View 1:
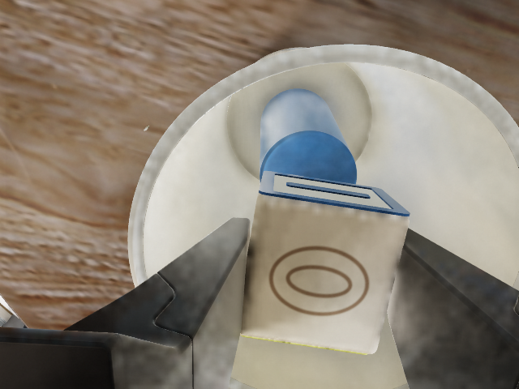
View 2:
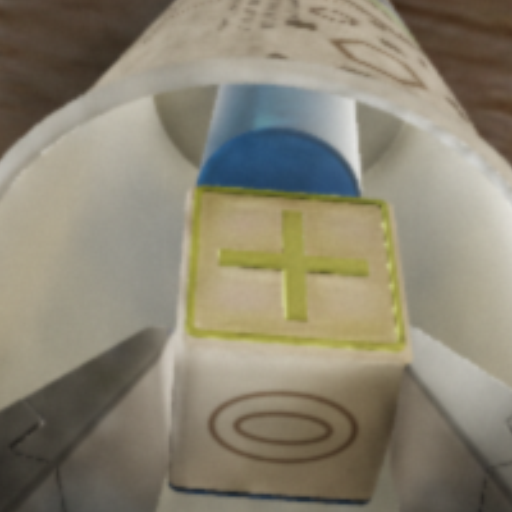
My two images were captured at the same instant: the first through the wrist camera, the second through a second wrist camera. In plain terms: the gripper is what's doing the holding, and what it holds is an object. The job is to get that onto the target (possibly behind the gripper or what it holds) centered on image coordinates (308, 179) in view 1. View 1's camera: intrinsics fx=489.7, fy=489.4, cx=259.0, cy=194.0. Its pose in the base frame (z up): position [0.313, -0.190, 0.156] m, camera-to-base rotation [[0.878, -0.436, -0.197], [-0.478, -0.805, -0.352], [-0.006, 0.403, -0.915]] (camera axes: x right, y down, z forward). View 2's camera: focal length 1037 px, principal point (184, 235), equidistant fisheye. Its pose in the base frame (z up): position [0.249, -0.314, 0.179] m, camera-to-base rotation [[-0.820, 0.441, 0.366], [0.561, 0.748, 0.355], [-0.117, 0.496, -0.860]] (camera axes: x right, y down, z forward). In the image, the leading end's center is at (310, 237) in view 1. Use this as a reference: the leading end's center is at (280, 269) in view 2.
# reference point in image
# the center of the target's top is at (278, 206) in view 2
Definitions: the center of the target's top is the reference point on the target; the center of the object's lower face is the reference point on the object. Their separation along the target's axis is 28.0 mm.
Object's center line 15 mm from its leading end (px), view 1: (315, 259)
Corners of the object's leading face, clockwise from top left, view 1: (263, 168), (380, 187), (353, 301), (243, 284)
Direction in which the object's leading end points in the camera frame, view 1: [0.02, -0.24, 0.97]
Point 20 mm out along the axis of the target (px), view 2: (273, 266)
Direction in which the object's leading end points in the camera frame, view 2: [0.08, -0.63, 0.77]
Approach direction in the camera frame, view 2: [0.12, -0.50, 0.86]
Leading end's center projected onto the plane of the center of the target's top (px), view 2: (286, 183)
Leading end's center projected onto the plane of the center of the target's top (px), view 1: (302, 192)
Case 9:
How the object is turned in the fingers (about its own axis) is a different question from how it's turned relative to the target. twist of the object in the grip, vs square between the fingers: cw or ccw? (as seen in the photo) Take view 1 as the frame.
cw
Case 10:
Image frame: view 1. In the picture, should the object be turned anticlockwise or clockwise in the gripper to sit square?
anticlockwise
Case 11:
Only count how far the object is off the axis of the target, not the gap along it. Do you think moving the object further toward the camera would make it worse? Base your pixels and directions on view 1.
No
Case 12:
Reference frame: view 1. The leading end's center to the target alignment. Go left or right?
Right
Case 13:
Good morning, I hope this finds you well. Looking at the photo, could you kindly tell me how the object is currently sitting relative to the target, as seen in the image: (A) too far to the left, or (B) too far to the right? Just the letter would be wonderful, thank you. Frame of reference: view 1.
A
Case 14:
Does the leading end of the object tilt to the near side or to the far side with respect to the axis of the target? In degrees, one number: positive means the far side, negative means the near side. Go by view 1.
+10
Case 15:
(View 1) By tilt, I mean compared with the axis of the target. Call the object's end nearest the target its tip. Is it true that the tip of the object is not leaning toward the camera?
Yes
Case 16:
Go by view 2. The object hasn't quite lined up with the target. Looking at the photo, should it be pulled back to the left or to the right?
It should be pulled back to the left.
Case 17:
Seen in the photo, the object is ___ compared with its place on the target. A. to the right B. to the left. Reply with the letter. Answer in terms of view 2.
A
